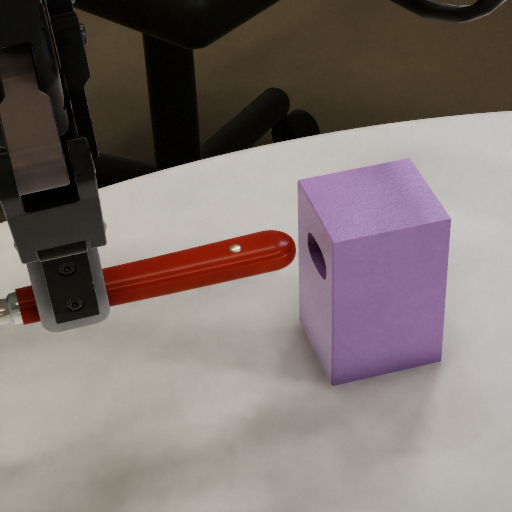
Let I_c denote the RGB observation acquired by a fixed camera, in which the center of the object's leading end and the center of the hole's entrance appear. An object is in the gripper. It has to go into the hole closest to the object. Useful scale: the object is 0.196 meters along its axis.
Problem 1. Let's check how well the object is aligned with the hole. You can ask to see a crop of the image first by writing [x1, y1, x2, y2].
[160, 100, 420, 360]
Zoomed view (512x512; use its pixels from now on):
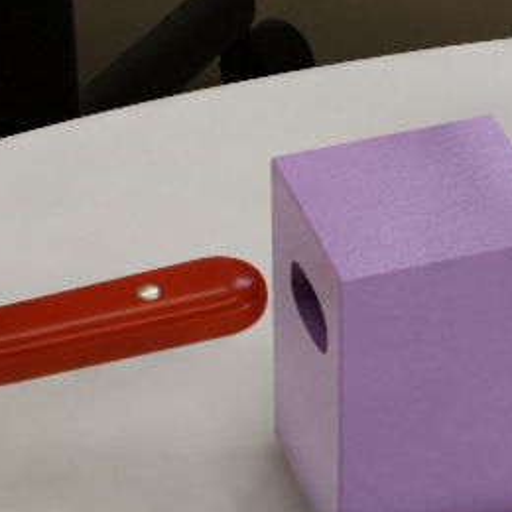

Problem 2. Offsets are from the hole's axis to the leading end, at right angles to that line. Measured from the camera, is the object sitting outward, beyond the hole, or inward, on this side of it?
Inward

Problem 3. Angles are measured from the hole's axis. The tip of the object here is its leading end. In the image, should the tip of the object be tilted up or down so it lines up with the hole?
down

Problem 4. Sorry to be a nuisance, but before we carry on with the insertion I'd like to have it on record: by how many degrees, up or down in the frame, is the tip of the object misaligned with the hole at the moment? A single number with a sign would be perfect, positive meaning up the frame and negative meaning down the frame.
+3°

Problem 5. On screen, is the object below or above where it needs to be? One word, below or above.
above
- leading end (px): (265, 284)
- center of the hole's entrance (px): (308, 306)
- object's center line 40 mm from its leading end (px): (34, 343)
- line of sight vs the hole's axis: 76°
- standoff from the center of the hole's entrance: 7 mm
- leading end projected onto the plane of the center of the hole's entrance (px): (305, 276)
